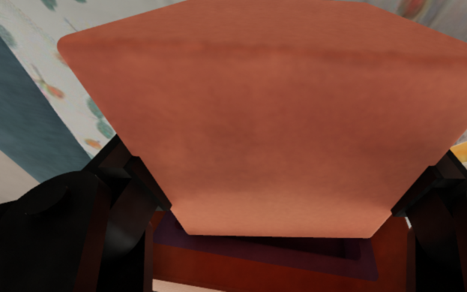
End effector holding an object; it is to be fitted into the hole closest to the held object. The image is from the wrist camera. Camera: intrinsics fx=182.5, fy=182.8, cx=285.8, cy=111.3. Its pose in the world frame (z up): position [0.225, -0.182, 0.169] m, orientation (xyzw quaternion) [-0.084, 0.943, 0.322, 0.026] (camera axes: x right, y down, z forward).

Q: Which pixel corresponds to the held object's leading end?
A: [282, 162]
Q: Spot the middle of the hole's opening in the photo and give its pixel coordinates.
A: [279, 165]
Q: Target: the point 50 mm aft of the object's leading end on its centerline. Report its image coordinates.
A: [287, 77]
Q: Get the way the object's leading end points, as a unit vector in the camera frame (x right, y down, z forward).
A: [-0.05, 0.79, 0.61]
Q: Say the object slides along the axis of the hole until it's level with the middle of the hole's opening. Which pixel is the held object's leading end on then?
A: [281, 165]
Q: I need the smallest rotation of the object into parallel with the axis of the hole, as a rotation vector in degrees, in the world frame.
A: [0, 0, -5]
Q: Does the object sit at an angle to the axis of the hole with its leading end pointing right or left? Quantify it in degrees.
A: right, 5°
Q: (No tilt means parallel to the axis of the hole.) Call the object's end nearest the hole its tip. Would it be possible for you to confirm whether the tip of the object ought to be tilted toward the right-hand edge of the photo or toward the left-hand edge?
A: It ought to be tilted toward the left-hand edge.
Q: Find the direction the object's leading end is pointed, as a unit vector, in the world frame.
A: [-0.09, 1.00, 0.00]
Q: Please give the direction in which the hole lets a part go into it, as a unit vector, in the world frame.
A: [0.00, 1.00, 0.00]
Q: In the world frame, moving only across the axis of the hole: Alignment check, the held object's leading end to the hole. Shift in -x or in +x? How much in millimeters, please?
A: +x, 0.8 mm
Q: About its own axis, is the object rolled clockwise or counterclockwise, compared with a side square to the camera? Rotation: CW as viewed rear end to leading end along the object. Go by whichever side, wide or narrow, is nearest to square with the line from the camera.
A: counterclockwise
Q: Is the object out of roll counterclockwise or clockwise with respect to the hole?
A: counterclockwise
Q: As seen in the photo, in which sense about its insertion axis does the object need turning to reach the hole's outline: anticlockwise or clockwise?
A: clockwise
